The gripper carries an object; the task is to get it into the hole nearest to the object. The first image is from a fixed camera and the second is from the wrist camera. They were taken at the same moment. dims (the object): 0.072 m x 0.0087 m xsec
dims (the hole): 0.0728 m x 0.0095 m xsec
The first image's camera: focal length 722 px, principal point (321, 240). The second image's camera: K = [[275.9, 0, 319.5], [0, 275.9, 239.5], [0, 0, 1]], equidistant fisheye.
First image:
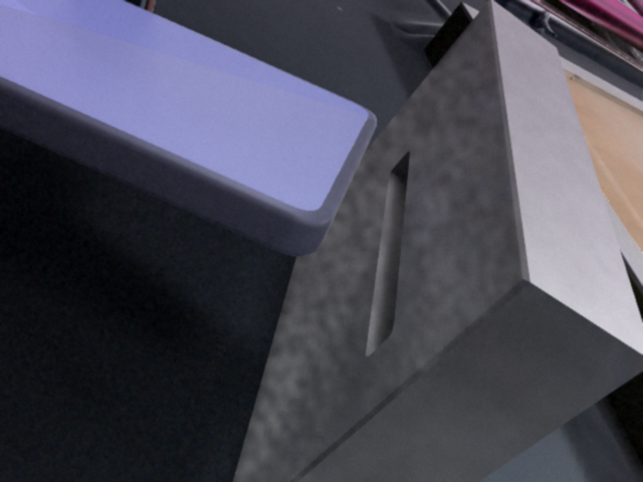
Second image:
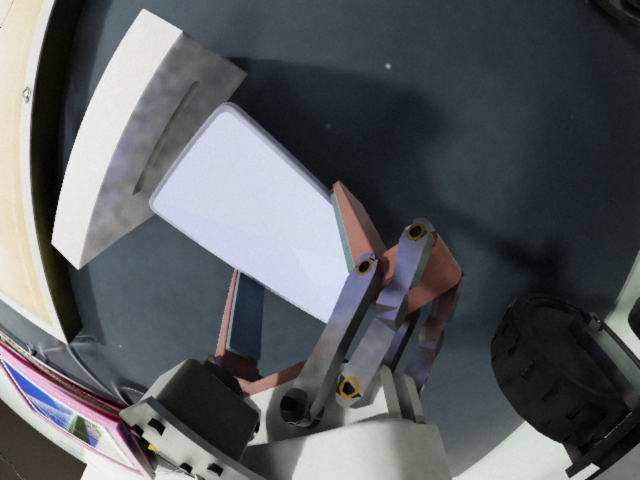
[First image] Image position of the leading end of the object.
(353, 176)
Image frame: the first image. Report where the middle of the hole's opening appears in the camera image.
(391, 237)
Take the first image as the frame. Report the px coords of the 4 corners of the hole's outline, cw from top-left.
(410, 148), (393, 333), (364, 359), (389, 172)
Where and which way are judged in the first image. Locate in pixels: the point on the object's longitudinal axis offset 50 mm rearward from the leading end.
(142, 82)
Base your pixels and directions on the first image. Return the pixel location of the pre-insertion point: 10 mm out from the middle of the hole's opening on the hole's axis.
(356, 215)
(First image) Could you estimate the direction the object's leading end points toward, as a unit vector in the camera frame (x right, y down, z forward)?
[0.91, 0.41, -0.01]
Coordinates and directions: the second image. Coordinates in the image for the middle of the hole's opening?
(162, 140)
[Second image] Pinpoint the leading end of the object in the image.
(180, 154)
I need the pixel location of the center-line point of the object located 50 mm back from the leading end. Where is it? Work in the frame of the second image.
(255, 214)
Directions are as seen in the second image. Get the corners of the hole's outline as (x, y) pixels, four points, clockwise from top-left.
(194, 80), (202, 82), (140, 191), (131, 196)
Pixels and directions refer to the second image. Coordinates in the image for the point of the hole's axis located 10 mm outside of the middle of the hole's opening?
(175, 150)
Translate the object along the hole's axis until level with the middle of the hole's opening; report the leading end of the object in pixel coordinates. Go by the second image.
(155, 135)
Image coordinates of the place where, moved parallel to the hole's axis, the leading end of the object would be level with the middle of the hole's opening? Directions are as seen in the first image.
(418, 218)
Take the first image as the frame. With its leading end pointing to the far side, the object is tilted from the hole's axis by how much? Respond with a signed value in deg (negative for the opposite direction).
-13
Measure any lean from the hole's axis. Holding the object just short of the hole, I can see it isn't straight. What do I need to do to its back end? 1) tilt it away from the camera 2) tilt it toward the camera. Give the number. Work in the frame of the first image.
2
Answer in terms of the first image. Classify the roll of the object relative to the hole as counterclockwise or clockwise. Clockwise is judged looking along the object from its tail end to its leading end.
Counterclockwise
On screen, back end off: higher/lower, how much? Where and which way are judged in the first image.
Lower, 8°
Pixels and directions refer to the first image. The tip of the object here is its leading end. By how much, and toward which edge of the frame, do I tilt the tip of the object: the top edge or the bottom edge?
8° toward the bottom edge
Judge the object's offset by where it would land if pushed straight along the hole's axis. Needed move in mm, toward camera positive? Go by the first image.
-9.1 mm
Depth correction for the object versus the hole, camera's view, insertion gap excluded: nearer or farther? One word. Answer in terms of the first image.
farther
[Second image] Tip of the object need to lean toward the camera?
No
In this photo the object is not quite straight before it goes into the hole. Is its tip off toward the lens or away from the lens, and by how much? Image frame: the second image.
Toward the lens, 15°
